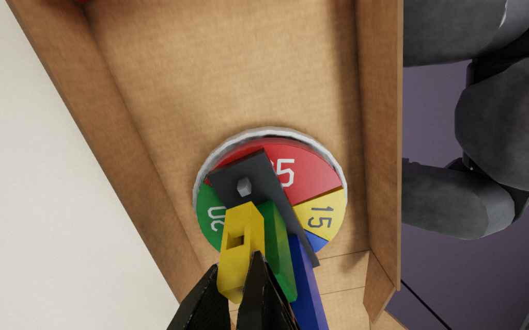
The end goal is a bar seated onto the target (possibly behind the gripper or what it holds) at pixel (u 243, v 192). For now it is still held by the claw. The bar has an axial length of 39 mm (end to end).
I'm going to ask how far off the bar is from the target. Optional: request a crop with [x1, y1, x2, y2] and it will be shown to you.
[190, 160, 300, 270]
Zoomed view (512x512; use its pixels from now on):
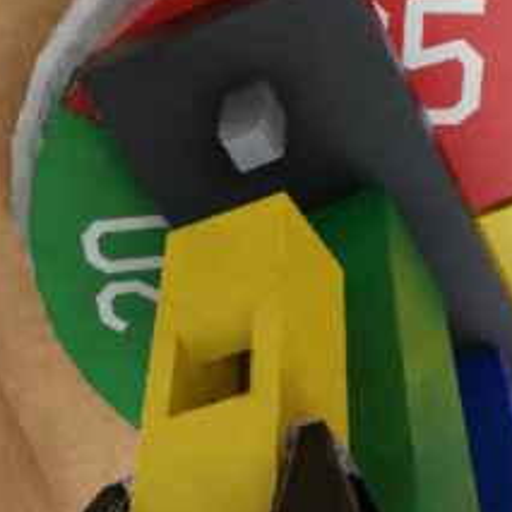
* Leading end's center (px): (256, 251)
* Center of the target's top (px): (250, 151)
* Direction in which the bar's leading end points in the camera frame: [-0.02, -0.61, 0.80]
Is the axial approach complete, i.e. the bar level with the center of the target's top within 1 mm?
No
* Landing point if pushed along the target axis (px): (265, 140)
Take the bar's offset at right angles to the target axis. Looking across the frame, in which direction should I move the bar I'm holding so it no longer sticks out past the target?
To the left.
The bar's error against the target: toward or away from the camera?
Toward
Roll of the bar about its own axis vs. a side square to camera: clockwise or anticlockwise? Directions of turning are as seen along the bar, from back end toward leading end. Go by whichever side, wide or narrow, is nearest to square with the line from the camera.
Anticlockwise
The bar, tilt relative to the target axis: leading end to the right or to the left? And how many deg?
Left, 1.1 degrees
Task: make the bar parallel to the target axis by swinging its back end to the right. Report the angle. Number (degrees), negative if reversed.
-1.1
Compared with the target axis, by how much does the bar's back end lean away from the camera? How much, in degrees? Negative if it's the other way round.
13.1
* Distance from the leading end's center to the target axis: 2.5 mm
